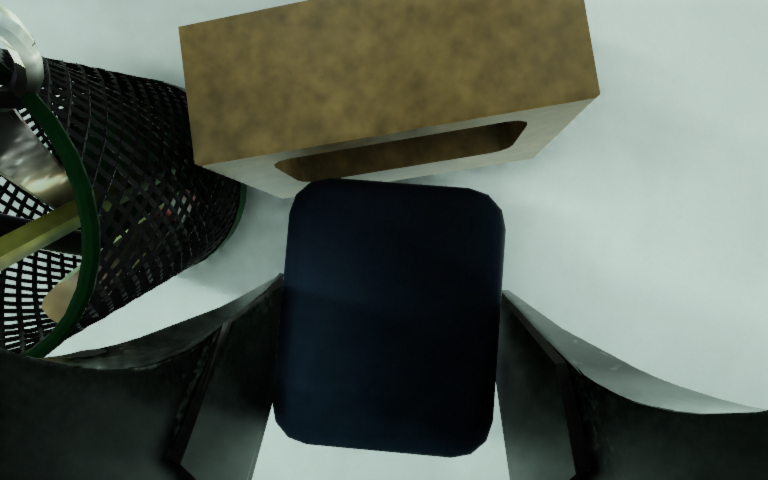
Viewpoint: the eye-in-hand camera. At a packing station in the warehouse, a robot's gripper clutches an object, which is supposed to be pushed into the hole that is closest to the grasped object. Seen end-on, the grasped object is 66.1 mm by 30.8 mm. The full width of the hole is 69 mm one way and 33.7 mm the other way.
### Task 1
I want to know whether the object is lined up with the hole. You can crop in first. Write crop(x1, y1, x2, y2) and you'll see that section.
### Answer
crop(220, 30, 670, 480)
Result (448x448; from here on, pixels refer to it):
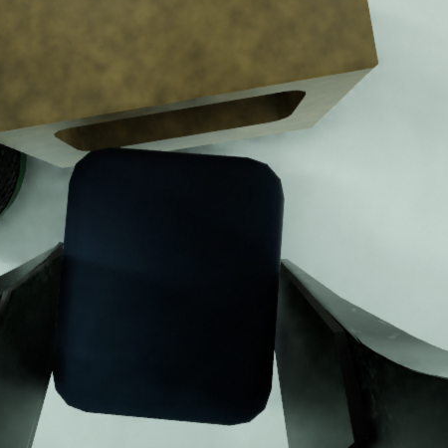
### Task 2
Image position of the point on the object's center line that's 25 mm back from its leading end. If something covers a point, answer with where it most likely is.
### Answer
(172, 233)
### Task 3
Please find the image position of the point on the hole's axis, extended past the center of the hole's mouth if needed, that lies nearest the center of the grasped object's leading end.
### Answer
(182, 148)
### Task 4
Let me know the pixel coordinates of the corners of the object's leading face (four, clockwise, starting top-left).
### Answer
(90, 143), (268, 156), (253, 168), (104, 157)
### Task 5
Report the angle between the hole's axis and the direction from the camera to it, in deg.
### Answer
76.5
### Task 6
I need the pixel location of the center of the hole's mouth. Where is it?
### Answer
(179, 125)
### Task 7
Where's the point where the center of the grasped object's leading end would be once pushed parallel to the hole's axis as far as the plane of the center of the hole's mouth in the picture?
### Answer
(175, 136)
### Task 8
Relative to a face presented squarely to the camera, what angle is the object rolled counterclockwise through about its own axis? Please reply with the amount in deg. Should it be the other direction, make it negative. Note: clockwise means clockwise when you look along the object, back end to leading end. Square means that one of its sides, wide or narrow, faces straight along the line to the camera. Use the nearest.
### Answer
0.2
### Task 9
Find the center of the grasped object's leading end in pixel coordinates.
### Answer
(178, 157)
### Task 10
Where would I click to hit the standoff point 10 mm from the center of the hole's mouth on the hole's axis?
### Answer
(184, 158)
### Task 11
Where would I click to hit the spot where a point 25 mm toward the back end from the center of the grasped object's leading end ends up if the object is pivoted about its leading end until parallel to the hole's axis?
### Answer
(189, 232)
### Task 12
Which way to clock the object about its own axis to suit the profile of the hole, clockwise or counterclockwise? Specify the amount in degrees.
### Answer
4.7° counterclockwise
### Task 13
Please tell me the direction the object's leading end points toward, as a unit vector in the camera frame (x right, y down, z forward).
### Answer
[0.08, -1.00, 0.05]
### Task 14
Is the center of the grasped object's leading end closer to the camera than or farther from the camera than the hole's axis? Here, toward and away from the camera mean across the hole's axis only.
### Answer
farther
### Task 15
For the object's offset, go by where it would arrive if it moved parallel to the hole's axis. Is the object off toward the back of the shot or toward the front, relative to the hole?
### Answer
Toward the back
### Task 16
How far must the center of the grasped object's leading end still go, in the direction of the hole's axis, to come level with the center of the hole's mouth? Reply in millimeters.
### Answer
6.9 mm
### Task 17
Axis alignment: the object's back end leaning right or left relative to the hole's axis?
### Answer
left
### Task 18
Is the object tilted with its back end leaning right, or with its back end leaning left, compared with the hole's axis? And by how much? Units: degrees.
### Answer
12.7° left
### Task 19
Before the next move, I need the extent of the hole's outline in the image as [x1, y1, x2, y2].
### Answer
[46, 86, 311, 153]
